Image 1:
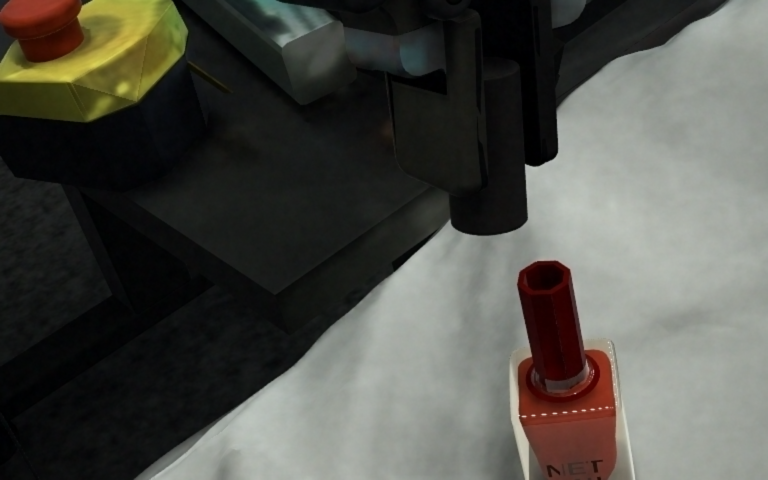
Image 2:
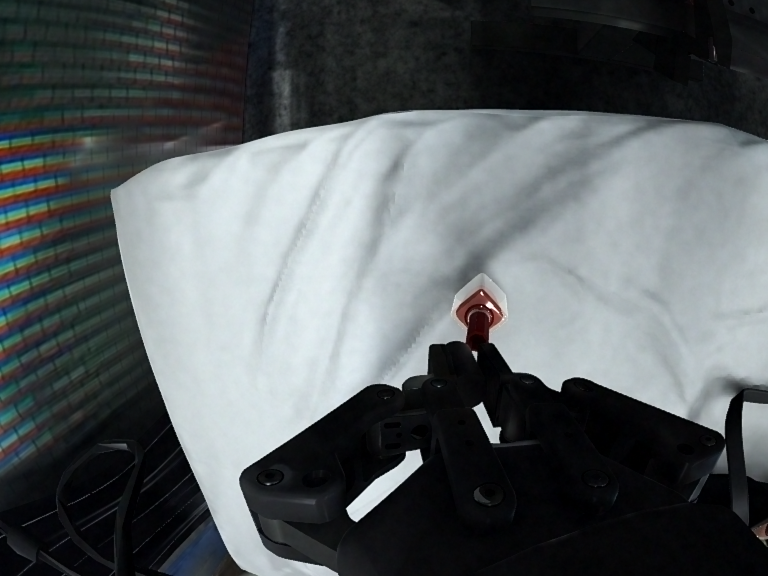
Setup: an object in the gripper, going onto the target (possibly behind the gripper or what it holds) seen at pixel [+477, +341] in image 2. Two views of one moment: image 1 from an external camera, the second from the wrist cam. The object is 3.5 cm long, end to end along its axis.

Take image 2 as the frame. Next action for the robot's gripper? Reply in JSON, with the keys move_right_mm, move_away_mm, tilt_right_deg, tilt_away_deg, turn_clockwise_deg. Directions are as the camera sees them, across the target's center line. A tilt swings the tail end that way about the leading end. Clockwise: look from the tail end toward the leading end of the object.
{"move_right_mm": 10.1, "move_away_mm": 2.0, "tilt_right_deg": -14, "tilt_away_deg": 6, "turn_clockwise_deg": 0}
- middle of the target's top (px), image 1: (543, 277)
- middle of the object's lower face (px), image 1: (489, 220)
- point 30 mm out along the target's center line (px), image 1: (523, 172)
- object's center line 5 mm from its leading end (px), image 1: (487, 199)
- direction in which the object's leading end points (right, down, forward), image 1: [0.10, 0.91, 0.40]
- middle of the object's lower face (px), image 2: (454, 356)
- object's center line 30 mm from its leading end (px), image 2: (466, 386)
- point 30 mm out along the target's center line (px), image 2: (474, 371)
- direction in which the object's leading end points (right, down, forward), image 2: [0.01, -0.25, 0.97]
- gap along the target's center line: 22.3 mm
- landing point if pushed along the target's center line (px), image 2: (458, 336)
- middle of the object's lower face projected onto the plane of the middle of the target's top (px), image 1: (505, 297)
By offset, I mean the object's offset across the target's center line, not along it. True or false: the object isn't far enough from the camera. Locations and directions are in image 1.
True
